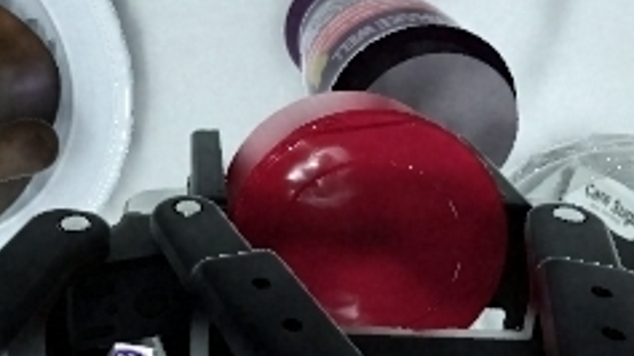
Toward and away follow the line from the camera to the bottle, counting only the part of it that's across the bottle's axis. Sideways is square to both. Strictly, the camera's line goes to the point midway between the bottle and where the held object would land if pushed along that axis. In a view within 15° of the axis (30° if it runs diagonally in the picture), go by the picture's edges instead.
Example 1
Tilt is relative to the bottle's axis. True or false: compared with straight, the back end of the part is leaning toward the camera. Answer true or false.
true

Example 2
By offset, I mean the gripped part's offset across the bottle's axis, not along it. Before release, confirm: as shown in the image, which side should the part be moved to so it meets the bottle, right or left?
Right

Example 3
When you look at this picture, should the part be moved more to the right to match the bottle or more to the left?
right

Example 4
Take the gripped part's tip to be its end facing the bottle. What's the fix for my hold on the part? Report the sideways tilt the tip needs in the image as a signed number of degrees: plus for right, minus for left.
6°

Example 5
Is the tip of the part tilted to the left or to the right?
The tip is tilted to the left.

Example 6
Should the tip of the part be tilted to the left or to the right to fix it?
The tip should be tilted to the right.
